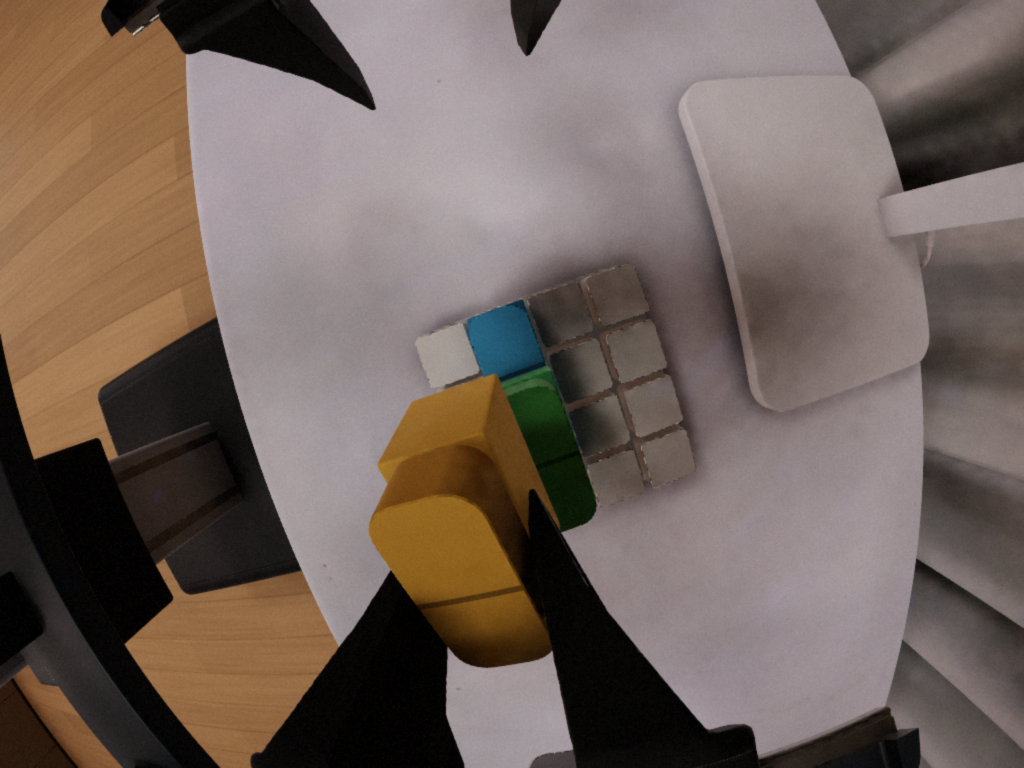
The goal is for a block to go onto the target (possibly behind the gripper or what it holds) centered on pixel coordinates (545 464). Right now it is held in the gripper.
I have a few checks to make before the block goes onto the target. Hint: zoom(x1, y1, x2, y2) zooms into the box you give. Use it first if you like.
zoom(280, 200, 680, 600)
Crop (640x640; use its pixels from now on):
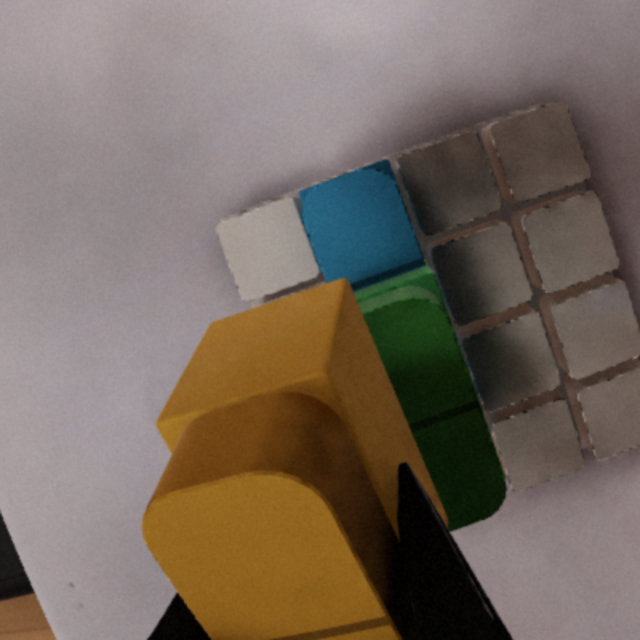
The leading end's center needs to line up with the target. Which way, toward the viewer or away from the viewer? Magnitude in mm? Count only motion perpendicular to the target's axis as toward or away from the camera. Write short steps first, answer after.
Leading end at (335, 429), target at (424, 423)
Gap along the axis ≈ 22.7 mm
Pushed straight on, it lands at (340, 399)
Its miss has a component of 26.0 px toward the viewer
Scale that way ≈ 4.04 px/mm
Offset = 26.0 / 4.04 = 6.4 mm
=> 6.4 mm away
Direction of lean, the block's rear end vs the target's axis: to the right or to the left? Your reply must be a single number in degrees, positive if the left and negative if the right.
3
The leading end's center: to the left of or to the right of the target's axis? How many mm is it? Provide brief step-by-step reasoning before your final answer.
Leading end at (335, 429), target at (424, 423)
Gap along the axis ≈ 22.7 mm
Pushed straight on, it lands at (340, 399)
Its miss has a component of 83.4 px to the left
Scale that way ≈ 4.24 px/mm
Offset = 83.4 / 4.24 = 19.7 mm
=> 19.7 mm left
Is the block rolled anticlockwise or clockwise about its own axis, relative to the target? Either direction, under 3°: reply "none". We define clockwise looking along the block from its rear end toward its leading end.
none
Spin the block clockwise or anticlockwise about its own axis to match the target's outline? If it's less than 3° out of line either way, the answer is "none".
none
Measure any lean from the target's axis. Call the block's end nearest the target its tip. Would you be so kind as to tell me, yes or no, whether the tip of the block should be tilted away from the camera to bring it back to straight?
Yes
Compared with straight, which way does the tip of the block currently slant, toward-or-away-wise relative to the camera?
Toward the camera
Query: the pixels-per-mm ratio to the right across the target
4.2
